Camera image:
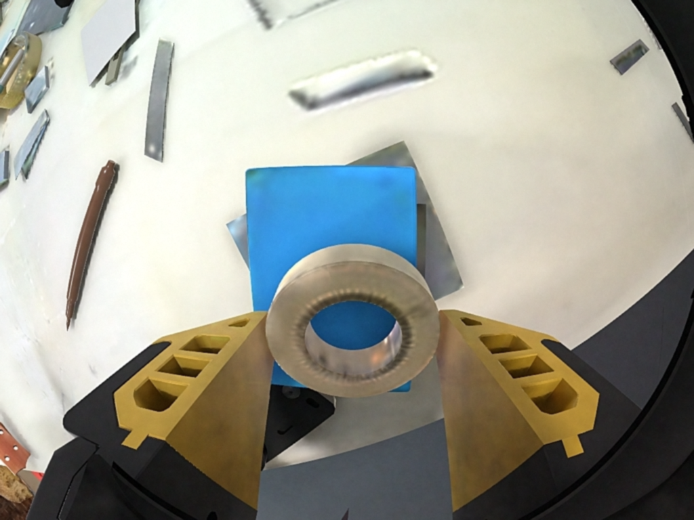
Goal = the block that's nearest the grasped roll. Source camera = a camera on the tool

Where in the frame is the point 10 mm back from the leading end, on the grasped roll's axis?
(353, 336)
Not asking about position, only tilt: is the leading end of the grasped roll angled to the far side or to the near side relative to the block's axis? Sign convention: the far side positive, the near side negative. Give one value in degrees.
-14
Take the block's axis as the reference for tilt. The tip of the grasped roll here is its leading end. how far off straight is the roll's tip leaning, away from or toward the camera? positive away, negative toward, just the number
-14°
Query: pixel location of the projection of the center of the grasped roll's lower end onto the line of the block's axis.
(331, 310)
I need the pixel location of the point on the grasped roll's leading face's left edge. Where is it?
(274, 313)
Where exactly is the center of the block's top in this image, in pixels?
(333, 292)
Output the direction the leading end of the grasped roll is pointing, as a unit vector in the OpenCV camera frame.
[0.01, -0.43, 0.91]
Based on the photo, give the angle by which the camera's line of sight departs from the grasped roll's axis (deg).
36
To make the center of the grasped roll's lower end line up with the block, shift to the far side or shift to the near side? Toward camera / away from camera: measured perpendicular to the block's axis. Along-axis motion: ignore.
Near side
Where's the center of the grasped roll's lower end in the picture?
(353, 317)
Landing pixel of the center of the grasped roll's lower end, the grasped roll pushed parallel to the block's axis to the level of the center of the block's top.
(352, 299)
